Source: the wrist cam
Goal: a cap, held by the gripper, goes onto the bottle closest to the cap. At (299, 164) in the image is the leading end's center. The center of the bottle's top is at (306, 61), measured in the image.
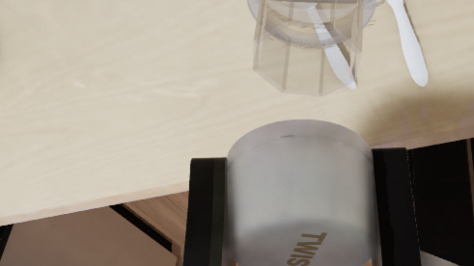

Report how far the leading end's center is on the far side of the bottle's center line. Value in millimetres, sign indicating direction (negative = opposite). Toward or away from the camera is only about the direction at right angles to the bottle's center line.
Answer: +5
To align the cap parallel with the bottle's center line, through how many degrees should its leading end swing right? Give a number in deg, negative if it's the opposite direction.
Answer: +6
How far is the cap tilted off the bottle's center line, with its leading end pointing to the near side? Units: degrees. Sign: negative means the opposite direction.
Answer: -1
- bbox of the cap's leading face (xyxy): [226, 119, 372, 201]
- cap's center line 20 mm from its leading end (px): (301, 246)
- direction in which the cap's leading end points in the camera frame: [-0.03, -0.82, 0.58]
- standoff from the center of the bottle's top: 25 mm
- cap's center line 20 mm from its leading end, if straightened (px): (292, 246)
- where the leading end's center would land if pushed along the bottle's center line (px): (307, 76)
